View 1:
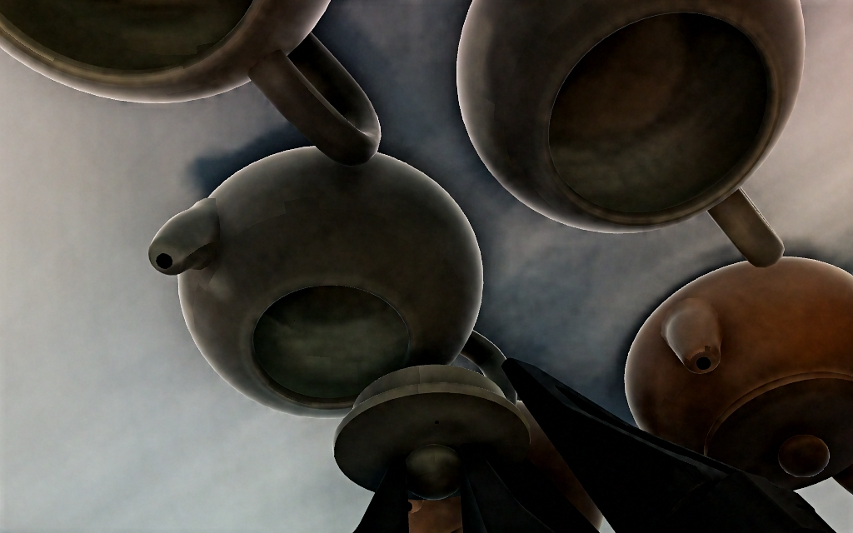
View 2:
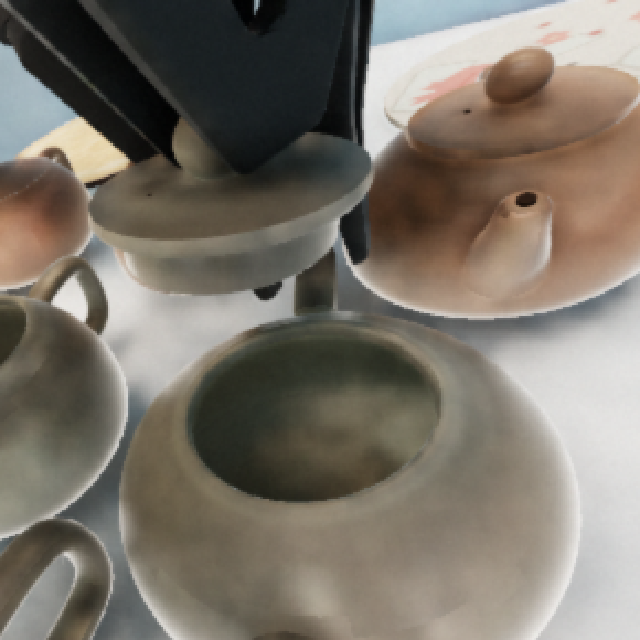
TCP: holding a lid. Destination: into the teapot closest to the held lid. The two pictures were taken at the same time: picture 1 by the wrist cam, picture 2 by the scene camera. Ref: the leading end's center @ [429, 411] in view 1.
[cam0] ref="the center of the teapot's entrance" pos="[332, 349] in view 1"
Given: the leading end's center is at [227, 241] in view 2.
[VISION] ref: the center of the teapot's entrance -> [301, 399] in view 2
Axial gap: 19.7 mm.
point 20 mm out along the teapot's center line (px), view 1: [329, 408]
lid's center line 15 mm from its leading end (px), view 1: [433, 468]
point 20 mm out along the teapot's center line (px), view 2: [287, 300]
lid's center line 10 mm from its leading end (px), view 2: [222, 180]
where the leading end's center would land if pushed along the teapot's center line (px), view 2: [247, 330]
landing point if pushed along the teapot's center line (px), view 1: [424, 353]
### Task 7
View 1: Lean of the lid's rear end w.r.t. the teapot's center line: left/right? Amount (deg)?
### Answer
1° left
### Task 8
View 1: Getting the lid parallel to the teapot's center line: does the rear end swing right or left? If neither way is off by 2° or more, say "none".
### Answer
none
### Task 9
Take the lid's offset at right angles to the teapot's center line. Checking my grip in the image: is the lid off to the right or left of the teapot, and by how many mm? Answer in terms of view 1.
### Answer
Right, 23.1 mm
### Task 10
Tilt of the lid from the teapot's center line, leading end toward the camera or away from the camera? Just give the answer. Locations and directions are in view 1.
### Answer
toward
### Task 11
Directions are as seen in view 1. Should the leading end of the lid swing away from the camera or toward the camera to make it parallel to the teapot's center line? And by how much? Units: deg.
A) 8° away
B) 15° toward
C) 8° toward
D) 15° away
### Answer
A
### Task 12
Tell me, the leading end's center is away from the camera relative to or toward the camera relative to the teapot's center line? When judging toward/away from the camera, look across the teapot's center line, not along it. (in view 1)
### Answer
away
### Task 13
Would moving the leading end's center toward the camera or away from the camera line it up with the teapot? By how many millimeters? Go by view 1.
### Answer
2.6 mm toward
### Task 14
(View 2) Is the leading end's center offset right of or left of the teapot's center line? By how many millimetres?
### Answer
7.2 mm left
